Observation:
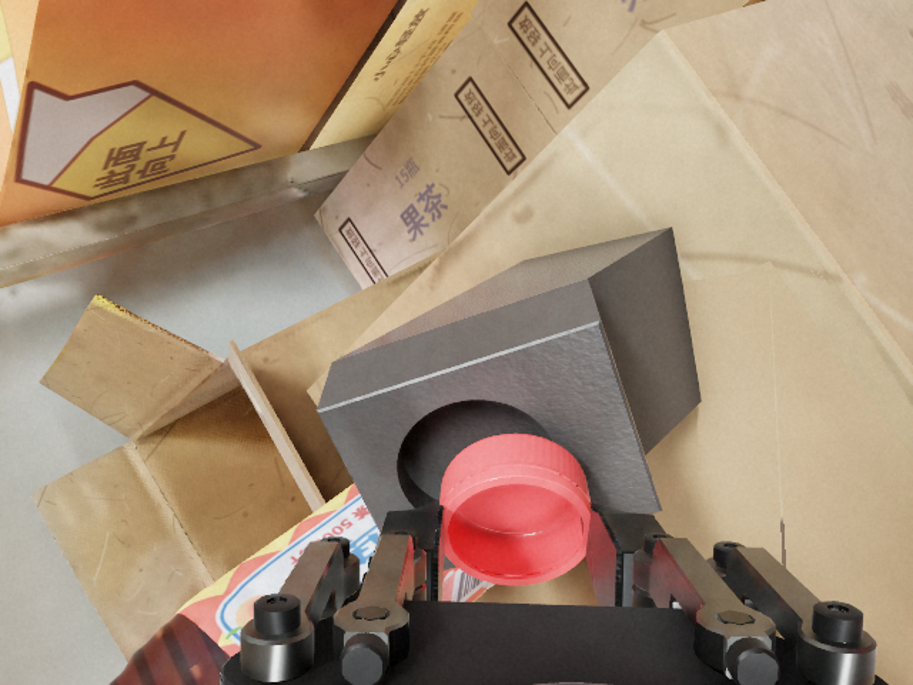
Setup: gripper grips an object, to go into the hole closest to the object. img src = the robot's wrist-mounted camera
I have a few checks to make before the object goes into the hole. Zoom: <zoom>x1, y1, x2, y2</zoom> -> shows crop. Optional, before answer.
<zoom>350, 305, 730, 685</zoom>
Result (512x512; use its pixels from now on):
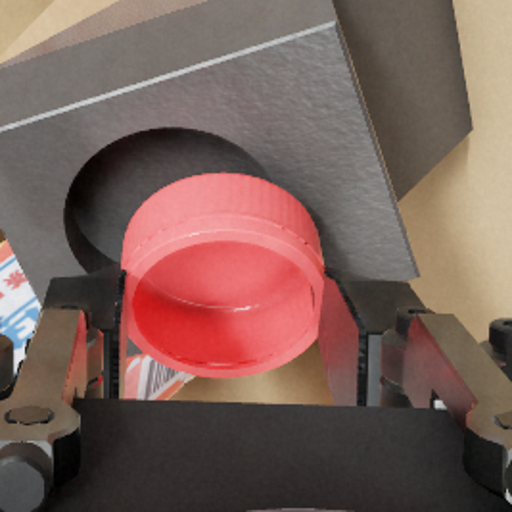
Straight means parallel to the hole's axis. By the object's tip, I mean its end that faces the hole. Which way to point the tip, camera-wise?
Away from the camera.
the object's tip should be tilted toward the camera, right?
no
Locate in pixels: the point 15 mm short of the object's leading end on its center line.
[223, 297]
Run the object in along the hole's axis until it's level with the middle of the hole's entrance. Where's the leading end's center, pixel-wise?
[219, 231]
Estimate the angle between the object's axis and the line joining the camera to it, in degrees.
44°
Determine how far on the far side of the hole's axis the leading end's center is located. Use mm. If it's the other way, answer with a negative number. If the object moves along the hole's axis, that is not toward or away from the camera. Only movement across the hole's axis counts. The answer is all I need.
2.8
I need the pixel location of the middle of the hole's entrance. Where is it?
[172, 221]
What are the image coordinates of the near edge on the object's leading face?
[218, 168]
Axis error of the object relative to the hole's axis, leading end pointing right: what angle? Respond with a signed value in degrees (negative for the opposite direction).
1
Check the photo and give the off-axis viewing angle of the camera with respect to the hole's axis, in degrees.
35°
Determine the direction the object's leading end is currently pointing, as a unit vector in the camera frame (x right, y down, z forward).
[0.02, -0.56, 0.83]
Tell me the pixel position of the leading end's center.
[220, 242]
